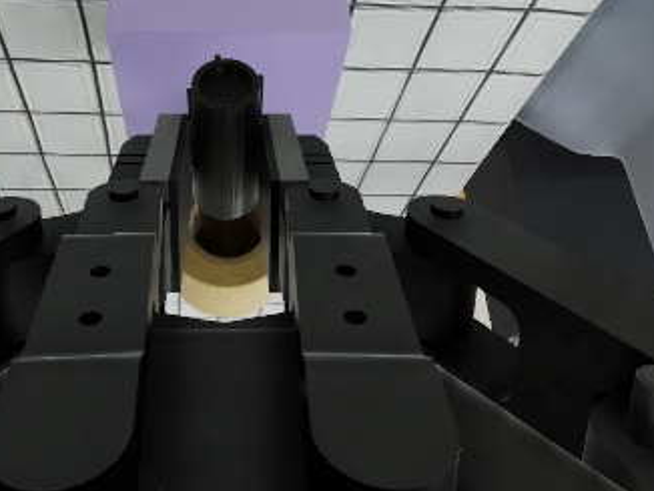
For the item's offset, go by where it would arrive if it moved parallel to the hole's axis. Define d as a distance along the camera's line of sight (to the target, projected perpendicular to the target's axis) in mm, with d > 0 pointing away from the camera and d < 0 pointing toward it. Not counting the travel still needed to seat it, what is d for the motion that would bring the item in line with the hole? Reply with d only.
2.9
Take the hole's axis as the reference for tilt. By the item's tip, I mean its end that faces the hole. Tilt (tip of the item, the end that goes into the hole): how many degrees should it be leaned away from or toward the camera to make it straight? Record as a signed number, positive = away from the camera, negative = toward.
5°
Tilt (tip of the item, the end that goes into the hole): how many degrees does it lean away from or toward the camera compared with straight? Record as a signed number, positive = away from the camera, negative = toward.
-5°
